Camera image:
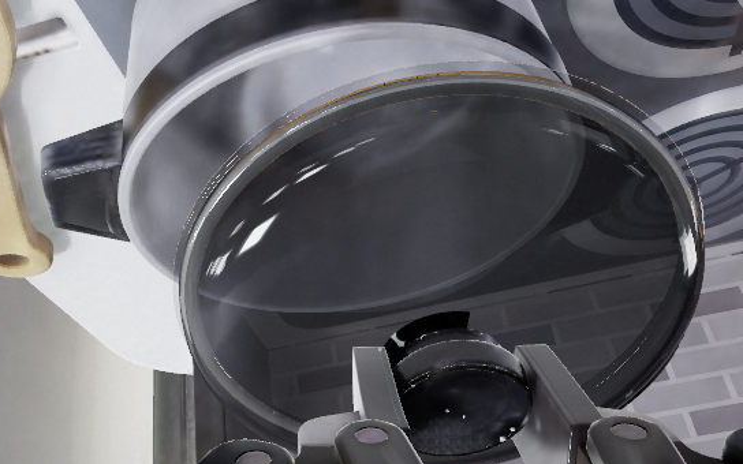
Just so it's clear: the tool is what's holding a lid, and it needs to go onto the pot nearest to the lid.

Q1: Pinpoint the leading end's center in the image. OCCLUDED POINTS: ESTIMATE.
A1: x=432, y=292
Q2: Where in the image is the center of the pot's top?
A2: x=352, y=206
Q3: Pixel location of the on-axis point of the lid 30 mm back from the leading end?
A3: x=454, y=393
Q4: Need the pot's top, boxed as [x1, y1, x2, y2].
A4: [118, 29, 586, 313]
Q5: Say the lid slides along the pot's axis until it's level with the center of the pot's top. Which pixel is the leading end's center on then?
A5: x=406, y=169
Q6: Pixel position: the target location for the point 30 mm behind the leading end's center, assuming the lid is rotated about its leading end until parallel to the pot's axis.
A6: x=458, y=414
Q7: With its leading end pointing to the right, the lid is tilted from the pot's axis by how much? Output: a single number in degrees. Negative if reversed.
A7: 1
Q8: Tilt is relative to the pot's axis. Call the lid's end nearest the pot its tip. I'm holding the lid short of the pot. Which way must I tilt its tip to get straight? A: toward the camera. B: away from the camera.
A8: A
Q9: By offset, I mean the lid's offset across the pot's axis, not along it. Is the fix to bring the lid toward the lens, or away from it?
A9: Away from the lens, 11.9 mm.
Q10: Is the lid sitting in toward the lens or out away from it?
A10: in
